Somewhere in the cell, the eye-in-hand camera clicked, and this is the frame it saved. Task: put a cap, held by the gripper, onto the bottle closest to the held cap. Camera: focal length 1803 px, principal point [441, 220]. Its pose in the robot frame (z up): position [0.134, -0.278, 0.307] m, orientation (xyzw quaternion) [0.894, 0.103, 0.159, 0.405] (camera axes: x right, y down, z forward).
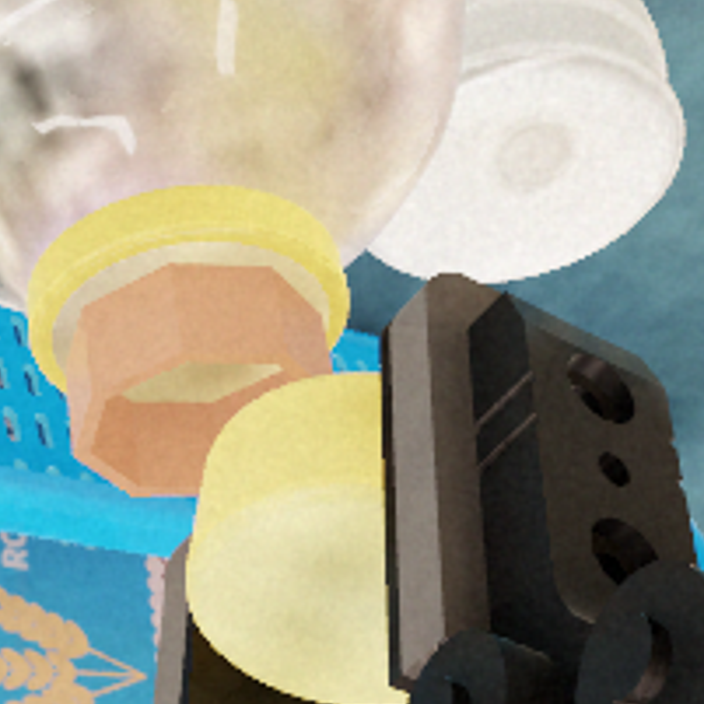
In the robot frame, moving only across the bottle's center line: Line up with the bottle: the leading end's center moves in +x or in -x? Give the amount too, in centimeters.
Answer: -x, 1.3 cm

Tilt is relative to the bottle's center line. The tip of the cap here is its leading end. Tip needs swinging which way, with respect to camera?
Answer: Toward the camera.

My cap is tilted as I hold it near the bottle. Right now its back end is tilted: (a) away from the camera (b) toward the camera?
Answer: b

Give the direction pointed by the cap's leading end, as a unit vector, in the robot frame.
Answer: [0.28, -0.09, -0.95]

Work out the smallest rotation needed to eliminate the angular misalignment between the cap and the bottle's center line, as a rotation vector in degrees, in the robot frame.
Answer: [6, 17, 0]

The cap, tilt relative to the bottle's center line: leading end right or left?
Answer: Right

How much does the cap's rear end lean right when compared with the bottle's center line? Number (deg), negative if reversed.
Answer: -13

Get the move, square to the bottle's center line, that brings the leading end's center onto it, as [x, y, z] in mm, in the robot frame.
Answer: [-12.7, -5.0, 0.0]

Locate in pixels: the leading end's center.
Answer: [373, 483]

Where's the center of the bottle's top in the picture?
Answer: [206, 427]

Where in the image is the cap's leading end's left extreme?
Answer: [208, 485]

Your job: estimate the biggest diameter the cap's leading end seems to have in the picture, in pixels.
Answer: 335 px

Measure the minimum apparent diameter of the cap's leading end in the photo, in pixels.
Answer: 223 px

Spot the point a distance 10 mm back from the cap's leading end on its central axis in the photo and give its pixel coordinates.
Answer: [365, 573]

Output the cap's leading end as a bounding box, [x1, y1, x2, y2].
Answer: [206, 364, 540, 588]

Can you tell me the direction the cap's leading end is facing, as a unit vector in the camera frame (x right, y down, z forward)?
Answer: [0.04, -0.65, 0.76]

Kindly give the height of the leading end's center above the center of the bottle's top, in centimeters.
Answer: 0.9 cm

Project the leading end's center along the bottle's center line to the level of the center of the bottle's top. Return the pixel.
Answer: [355, 398]

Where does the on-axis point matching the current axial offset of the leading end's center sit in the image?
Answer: [219, 514]

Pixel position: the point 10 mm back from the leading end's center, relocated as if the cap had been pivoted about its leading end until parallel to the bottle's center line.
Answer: [394, 583]
